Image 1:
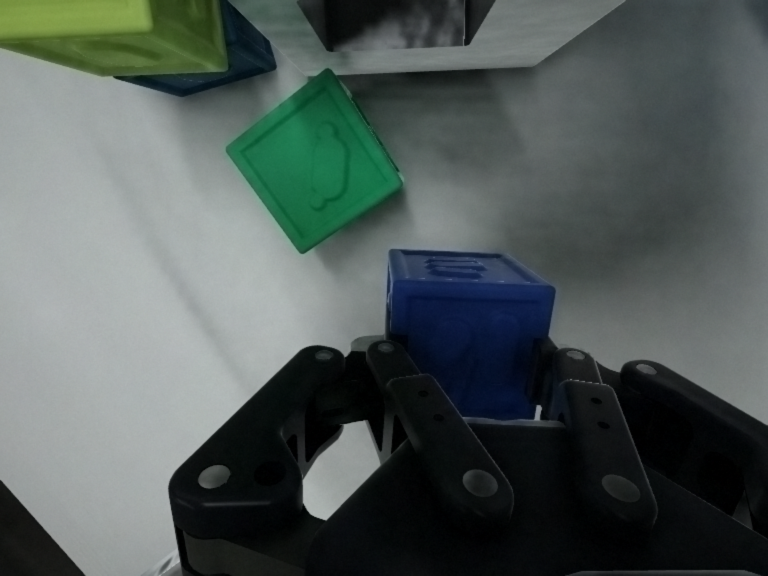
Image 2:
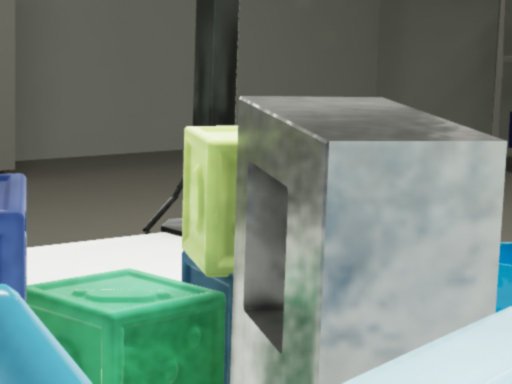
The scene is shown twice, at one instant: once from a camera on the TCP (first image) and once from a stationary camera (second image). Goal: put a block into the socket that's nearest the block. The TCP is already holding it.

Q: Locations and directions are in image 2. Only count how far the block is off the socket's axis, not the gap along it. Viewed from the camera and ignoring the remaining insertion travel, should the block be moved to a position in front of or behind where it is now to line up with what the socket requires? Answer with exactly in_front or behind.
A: behind

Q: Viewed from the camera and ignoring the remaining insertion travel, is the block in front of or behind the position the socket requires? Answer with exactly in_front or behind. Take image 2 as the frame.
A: in_front

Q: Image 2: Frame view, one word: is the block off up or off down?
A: down

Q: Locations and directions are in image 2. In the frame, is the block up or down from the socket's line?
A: It's down from the line in the frame.

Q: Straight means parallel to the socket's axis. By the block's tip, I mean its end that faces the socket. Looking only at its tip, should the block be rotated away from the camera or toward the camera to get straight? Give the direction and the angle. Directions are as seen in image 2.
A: Away from the camera, 4.5°
